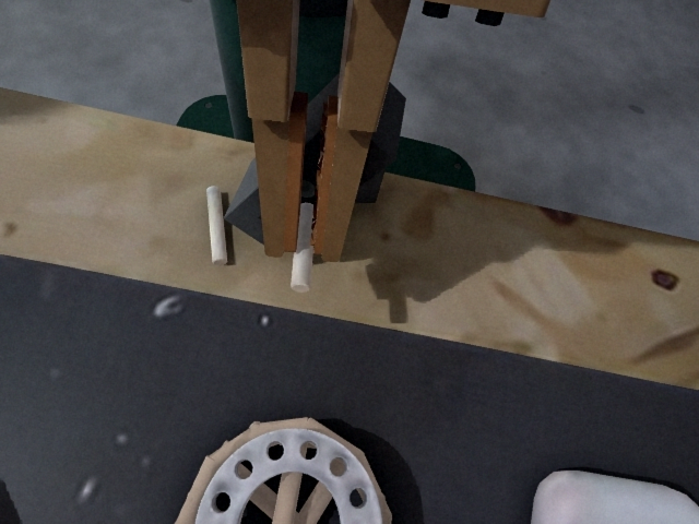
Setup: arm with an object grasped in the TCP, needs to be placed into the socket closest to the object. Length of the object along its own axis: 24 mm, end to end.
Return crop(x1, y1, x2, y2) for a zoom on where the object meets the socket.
crop(230, 160, 400, 330)
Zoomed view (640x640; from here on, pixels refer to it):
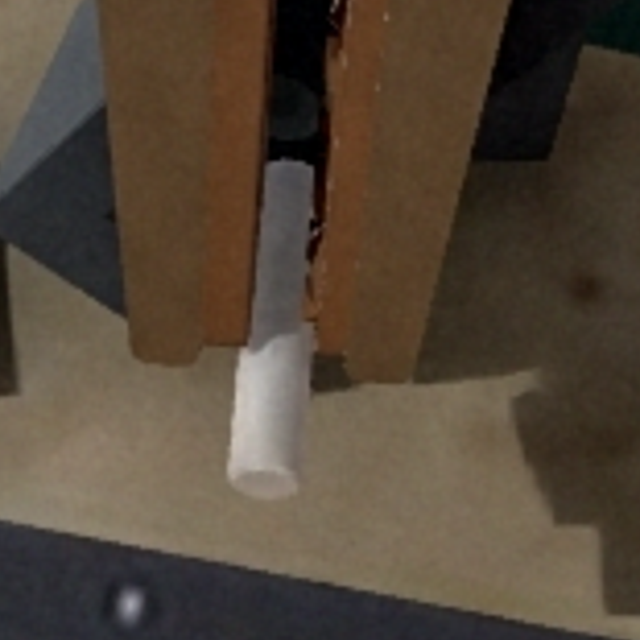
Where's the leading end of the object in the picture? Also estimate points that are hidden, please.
(289, 177)
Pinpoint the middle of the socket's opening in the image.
(279, 107)
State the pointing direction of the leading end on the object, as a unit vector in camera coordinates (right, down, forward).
[0.02, -0.88, 0.48]
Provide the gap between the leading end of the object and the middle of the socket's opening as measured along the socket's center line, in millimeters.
3.1 mm
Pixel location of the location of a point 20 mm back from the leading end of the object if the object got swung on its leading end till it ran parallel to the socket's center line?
(215, 400)
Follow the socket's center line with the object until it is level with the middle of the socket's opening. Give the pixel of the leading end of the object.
(299, 147)
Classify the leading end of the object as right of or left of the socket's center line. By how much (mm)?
right, 2.1 mm
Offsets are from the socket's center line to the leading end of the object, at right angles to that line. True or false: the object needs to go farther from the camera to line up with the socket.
False
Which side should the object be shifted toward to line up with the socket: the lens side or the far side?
the lens side
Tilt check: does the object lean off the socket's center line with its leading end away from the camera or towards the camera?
towards
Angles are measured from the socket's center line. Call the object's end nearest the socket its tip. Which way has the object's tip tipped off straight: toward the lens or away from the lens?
Toward the lens, by 7°.
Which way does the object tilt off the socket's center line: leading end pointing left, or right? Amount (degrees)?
left, 11°
